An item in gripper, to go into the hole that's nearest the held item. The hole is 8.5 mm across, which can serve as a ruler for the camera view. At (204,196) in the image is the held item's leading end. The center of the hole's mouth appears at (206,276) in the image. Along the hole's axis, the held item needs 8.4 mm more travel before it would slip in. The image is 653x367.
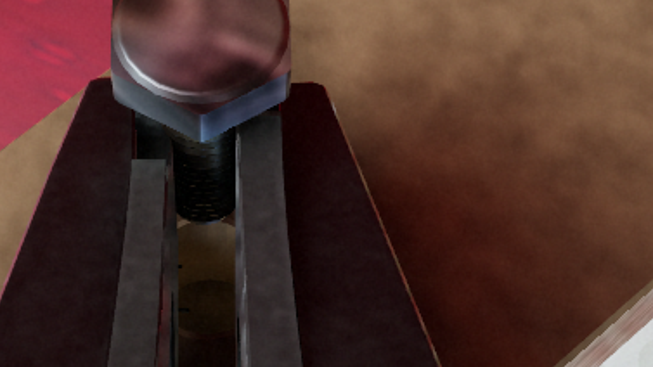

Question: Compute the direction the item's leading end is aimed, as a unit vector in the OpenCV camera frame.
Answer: [0.02, 0.46, 0.89]
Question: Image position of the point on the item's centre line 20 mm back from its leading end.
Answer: (200,26)
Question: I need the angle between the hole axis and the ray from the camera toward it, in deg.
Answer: 20.2°
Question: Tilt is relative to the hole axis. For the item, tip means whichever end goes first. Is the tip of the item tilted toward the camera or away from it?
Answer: toward
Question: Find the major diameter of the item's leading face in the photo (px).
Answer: 79 px
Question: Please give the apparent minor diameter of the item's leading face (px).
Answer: 70 px
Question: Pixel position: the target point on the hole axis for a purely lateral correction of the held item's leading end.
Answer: (204,232)
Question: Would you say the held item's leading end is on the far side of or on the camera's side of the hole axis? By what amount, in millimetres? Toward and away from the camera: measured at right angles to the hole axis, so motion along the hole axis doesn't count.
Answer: far side, 2.5 mm
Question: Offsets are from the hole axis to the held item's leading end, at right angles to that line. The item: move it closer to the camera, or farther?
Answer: Closer
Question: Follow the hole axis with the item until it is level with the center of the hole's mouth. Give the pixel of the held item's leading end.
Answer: (206,242)
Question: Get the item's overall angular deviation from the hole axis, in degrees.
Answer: 4.5°
